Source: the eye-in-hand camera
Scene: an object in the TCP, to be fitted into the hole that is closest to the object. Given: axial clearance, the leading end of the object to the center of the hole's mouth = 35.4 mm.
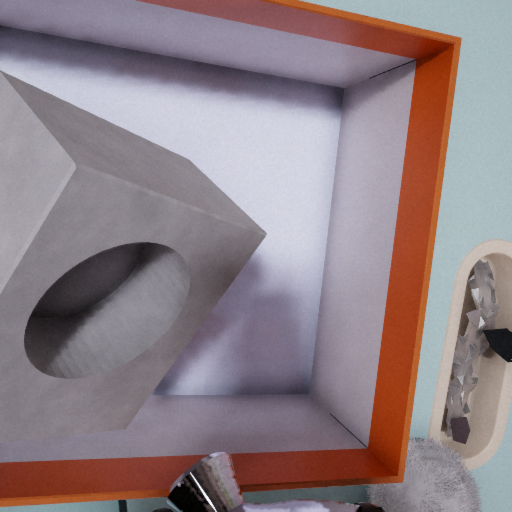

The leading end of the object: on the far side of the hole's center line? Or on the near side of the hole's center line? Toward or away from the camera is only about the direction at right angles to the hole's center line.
Far side
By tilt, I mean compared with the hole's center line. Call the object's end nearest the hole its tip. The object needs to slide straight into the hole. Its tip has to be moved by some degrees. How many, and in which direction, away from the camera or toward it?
5 degrees, away from the camera.
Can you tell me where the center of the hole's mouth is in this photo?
(114, 314)
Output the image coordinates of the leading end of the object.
(196, 473)
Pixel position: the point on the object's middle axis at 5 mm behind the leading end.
(212, 498)
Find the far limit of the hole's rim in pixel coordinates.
(140, 354)
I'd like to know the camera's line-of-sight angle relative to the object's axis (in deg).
75°
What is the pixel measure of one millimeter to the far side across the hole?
3.0
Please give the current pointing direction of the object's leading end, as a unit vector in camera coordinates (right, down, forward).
[-0.60, -0.65, 0.47]
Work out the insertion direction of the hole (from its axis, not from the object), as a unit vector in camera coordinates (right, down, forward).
[-0.59, -0.60, 0.54]
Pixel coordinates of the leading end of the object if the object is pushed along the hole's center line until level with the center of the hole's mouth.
(105, 334)
